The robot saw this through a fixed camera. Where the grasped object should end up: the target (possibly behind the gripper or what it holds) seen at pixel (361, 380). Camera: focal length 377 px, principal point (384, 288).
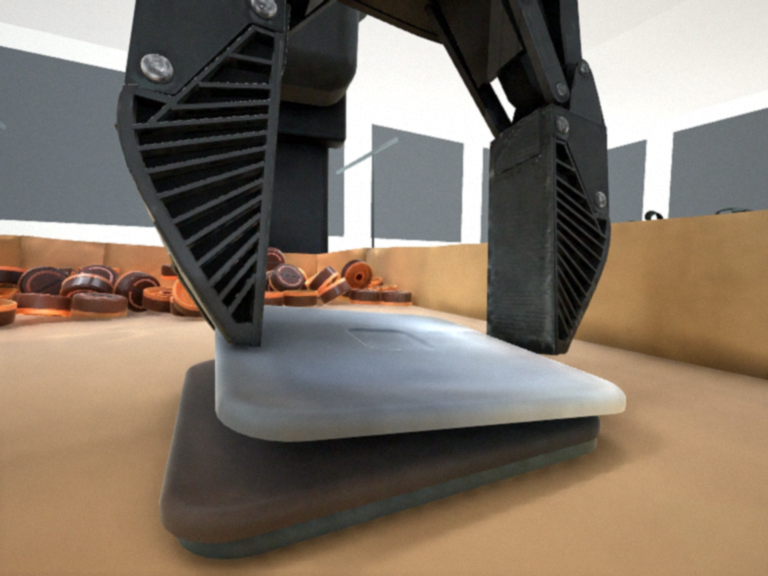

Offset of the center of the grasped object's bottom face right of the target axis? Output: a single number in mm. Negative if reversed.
6.1
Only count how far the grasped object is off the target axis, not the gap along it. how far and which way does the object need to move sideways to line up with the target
6.1 mm left
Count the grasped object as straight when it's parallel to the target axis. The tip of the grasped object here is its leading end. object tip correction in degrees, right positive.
7
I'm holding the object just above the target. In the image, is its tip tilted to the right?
No
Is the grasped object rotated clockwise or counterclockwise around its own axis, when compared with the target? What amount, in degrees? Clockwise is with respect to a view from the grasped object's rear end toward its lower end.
0°
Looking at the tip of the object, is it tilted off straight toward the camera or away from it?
Away
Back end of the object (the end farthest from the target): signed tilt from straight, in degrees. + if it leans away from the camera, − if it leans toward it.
-2°
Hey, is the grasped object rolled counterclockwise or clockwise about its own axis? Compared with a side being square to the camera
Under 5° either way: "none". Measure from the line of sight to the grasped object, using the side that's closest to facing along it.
Counterclockwise
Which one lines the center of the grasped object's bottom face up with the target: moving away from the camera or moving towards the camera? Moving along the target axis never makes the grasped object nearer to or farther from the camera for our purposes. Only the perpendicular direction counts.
Towards
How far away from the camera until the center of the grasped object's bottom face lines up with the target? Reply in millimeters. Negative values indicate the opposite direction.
-2.1
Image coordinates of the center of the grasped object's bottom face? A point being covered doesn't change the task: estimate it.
(387, 351)
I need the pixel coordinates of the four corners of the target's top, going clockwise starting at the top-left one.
(189, 357), (420, 338), (625, 415), (147, 528)
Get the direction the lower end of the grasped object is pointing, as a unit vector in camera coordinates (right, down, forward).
[-0.13, 0.99, 0.09]
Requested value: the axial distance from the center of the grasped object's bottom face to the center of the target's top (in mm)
6.3
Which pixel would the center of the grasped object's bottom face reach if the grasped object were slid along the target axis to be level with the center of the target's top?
(387, 377)
